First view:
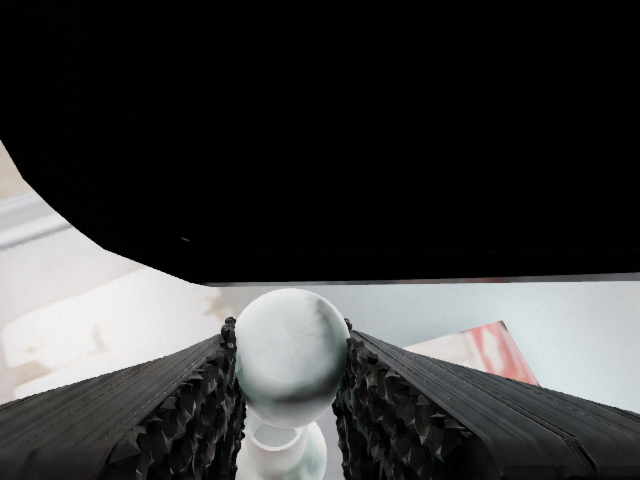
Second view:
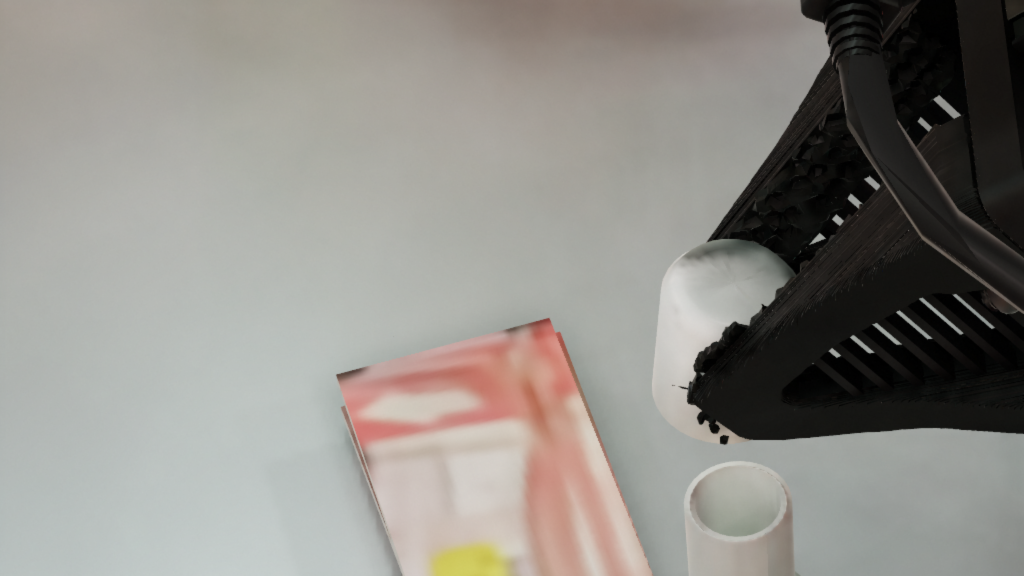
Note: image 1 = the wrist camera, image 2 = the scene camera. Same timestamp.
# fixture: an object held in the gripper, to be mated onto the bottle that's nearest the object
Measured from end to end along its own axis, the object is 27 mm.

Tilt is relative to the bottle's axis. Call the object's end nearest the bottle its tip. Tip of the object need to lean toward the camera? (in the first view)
Yes
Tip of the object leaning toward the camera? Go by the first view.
No
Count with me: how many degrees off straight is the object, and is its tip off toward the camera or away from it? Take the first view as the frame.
6.3 degrees, away from the camera.
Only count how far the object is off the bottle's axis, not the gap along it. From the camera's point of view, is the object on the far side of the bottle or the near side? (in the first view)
The far side
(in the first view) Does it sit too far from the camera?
Yes.
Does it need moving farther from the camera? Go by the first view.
No.
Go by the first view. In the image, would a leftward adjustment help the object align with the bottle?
Yes
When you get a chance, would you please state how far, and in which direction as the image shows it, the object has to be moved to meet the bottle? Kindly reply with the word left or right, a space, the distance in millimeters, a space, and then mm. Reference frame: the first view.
left 3.3 mm
